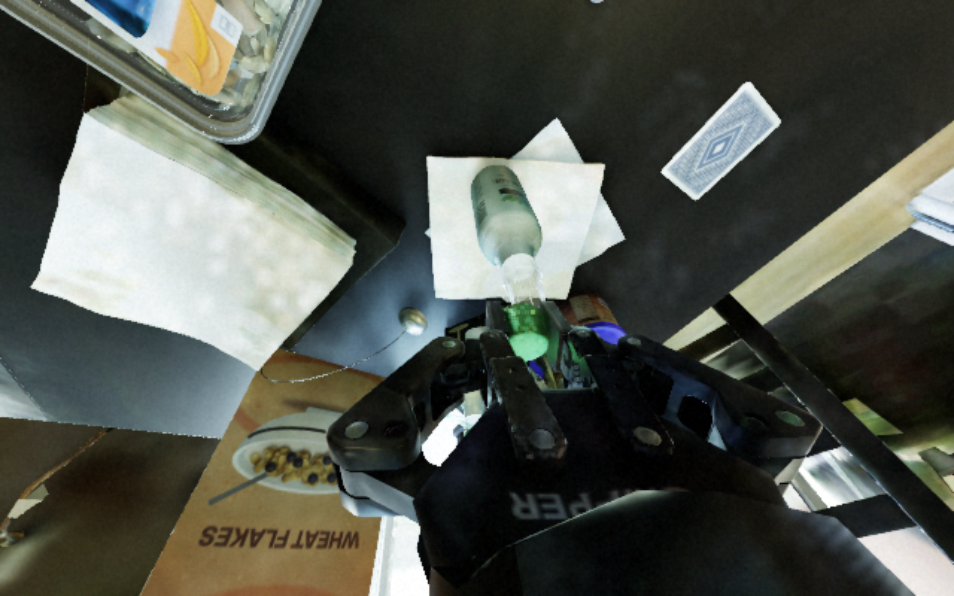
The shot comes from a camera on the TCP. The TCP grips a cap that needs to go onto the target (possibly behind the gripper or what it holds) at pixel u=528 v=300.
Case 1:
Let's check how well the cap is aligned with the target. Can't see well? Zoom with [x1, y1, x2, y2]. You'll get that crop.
[420, 250, 570, 400]
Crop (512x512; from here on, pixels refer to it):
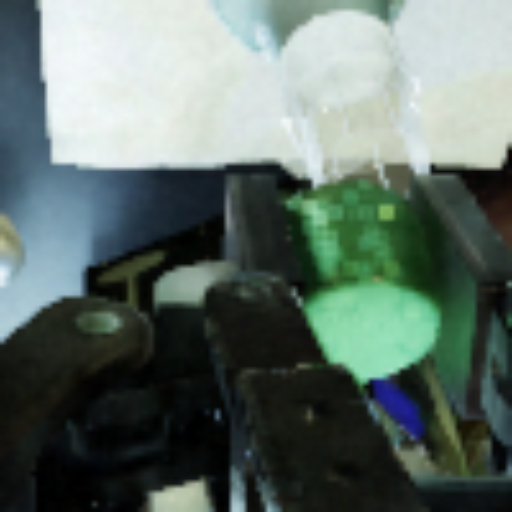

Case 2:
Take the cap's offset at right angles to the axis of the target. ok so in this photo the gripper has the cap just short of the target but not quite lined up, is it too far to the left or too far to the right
too far to the left

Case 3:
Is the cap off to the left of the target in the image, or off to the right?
It's off to the left.

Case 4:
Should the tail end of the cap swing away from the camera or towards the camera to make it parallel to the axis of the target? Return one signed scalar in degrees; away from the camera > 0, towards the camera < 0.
1

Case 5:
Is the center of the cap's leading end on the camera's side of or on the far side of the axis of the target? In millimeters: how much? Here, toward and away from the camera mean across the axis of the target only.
Camera's side, 3 mm
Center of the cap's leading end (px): [339, 237]
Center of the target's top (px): [372, 171]
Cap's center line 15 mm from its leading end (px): [356, 309]
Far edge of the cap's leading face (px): [354, 287]
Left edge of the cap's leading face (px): [263, 256]
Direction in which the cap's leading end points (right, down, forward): [-0.06, -0.66, 0.75]
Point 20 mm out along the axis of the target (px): [398, 258]
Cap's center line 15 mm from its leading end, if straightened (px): [357, 310]
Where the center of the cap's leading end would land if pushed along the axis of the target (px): [323, 172]
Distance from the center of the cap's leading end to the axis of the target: 8 mm
